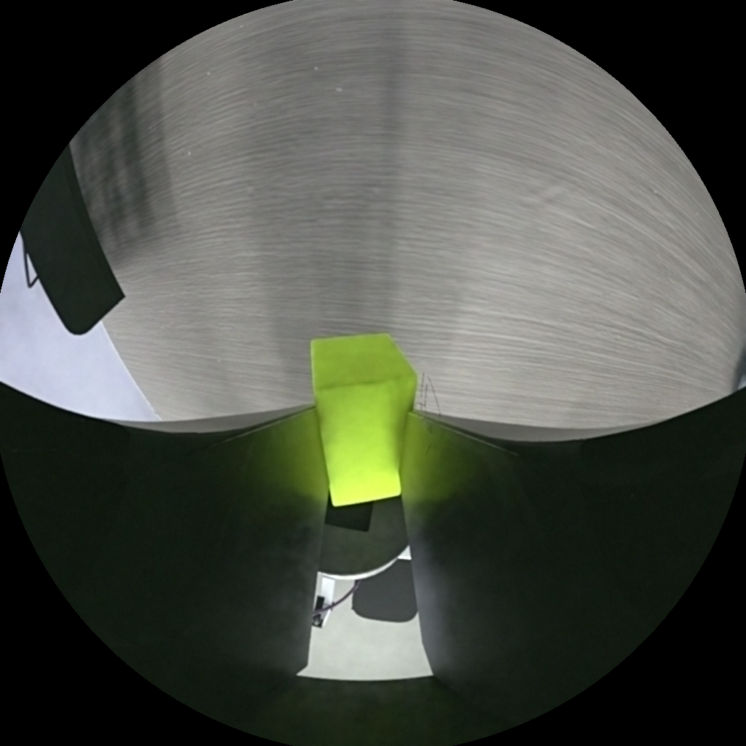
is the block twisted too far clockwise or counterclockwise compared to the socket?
counterclockwise

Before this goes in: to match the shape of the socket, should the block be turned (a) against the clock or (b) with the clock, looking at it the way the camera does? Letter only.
b

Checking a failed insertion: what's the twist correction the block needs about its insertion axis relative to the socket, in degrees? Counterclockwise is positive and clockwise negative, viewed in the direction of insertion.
-22°

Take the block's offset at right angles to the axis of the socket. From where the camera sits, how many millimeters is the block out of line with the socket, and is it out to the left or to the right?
8.5 mm, to the right

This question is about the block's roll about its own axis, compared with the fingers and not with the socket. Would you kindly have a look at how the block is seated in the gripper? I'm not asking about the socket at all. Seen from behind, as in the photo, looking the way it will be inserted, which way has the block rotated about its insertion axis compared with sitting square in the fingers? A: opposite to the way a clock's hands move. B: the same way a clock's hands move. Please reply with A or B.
A

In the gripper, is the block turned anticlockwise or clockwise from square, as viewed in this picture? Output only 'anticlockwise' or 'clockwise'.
anticlockwise

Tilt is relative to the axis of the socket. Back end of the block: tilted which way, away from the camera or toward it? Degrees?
Away from the camera, 11°

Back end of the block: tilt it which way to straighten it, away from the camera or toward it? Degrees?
Toward the camera, 11°

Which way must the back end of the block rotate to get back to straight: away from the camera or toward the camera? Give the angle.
Toward the camera, 11°
